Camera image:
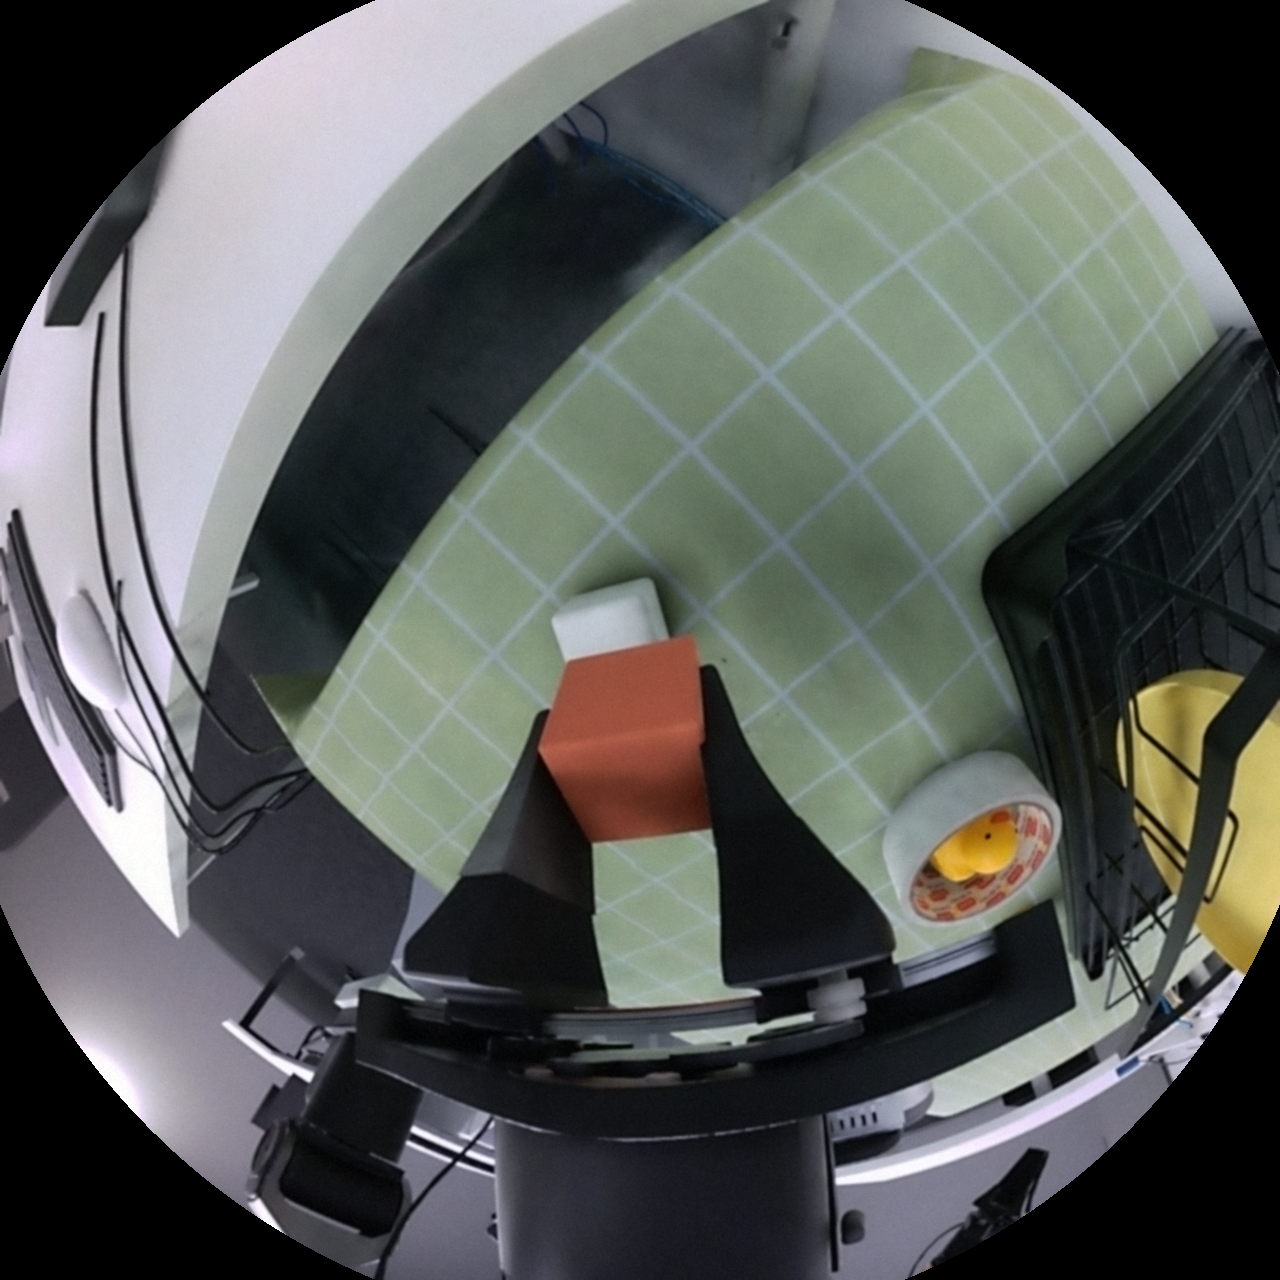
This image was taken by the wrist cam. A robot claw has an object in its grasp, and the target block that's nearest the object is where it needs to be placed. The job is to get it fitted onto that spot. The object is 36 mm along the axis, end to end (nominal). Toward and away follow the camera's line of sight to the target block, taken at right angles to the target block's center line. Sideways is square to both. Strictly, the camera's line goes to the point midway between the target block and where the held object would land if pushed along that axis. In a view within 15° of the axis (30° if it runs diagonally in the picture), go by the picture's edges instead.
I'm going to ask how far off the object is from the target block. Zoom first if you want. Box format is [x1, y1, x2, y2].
[460, 530, 810, 880]
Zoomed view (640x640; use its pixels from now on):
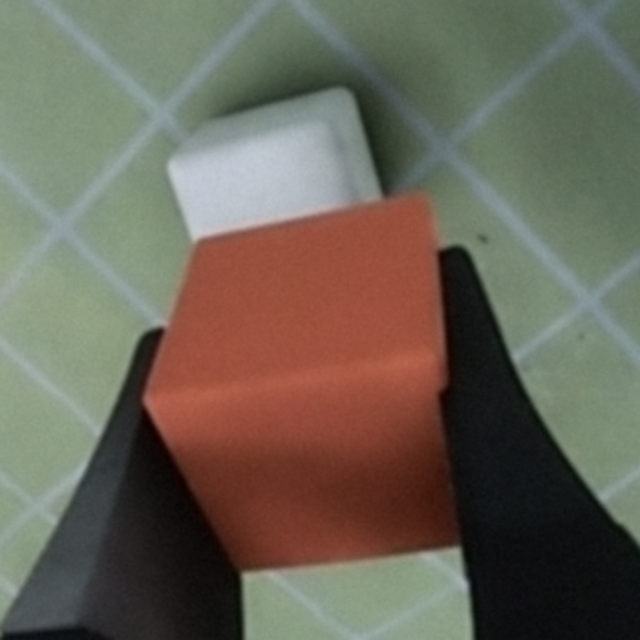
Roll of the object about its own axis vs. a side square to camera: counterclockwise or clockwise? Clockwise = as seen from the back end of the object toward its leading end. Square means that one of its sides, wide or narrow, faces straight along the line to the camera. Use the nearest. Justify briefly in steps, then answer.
Across its leading end, its midline runs from (231, 326) to (452, 286)
Square to the camera, that would run from (225, 298) to (453, 315)
So it's rolled about 18° counterclockwise
=> Counterclockwise
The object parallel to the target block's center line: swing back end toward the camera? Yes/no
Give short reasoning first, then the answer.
Leading end at (339, 307)
30 mm back along its center line: (328, 448)
If it were straight, that would be at (308, 417)
The difference has a component of 24.6 px away from the camera
At about 6.41 px/mm, that's 24.6 / 6.41 = 3.8 mm
Its back end leans asin(3.8 / 30) = 7° that way, so its leading end points toward the camera
=> Yes
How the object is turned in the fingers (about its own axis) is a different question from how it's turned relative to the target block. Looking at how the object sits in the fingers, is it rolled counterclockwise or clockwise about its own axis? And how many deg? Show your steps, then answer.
Across its leading end, its midline runs from (231, 326) to (452, 286)
Square in the fingers, that would run from (236, 335) to (449, 276)
So it's rolled about 6° clockwise
=> Clockwise, 6°
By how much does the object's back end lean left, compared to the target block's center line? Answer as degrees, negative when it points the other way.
-8
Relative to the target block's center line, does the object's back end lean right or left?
Right
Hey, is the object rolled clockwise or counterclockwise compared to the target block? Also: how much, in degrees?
Clockwise, 2°
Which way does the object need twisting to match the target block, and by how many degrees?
Counterclockwise, 2°
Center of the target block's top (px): (270, 220)
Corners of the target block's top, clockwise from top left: (163, 161), (330, 120), (376, 278), (216, 309)
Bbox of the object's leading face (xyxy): [194, 186, 471, 406]
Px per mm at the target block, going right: 5.4
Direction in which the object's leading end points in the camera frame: [0.05, -0.50, 0.86]
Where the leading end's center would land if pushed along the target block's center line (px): (359, 237)
